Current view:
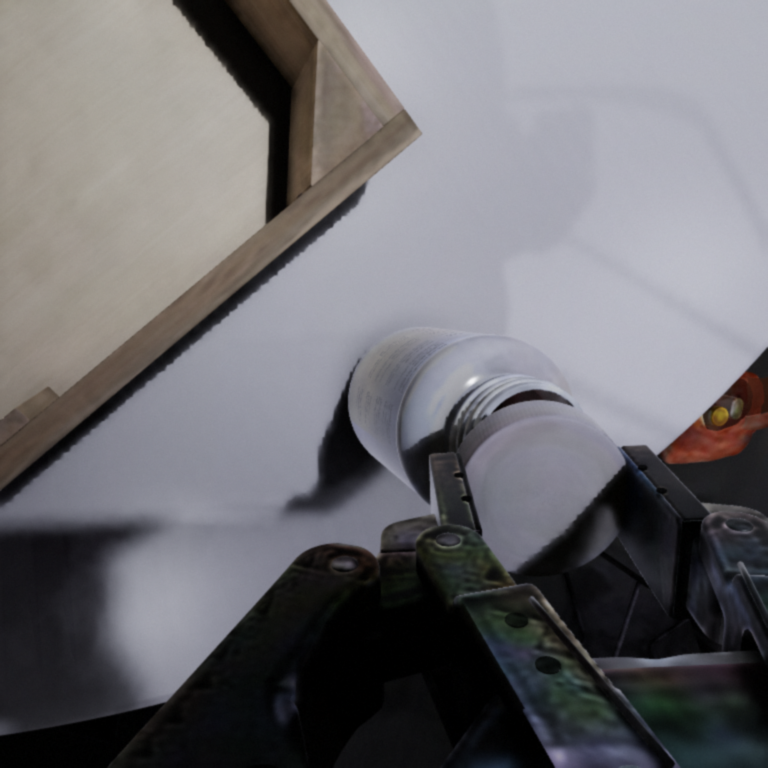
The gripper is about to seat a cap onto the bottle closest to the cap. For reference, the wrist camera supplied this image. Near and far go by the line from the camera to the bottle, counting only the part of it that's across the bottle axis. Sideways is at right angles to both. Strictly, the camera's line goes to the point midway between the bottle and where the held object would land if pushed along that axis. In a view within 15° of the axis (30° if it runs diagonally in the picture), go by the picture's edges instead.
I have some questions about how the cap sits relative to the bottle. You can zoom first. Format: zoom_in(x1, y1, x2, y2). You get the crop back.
zoom_in(350, 320, 670, 640)
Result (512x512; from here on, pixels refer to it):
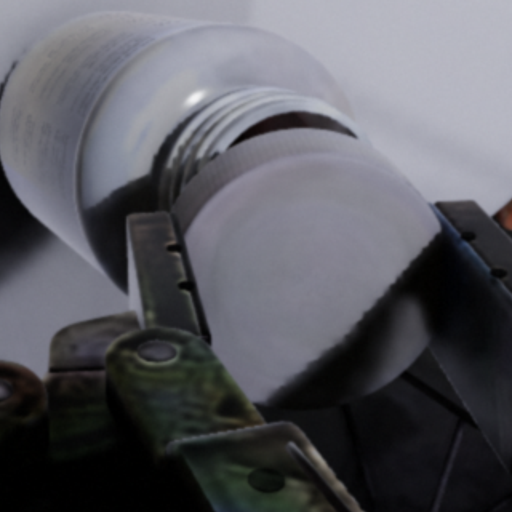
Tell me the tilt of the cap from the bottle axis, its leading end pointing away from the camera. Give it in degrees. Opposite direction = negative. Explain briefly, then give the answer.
Leading end at (293, 255)
10 mm back along its center line: (309, 285)
If it were straight, that would be at (327, 273)
The difference has a component of 9.3 px nearer to the camera
At about 6.2 px/mm, that's 9.3 / 6.2 = 1.5 mm
Its back end leans asin(1.5 / 10) = 9° that way, so its leading end points further from the camera
So: 9
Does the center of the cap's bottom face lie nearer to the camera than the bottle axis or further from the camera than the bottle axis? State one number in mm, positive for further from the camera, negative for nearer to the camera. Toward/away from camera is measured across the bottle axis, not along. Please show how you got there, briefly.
Leading end at (293, 255), bottle at (293, 207)
Gap along the axis ≈ 13.3 mm
Pushed straight on, it lands at (254, 235)
Its miss has a component of 23.5 px nearer to the camera
Scale that way ≈ 5.53 px/mm
Offset = 23.5 / 5.53 = 4.2 mm
So: -4.2
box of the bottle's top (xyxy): [195, 101, 386, 310]
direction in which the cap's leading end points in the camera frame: [-0.02, -0.29, 0.96]
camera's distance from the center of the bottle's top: 18.8 cm
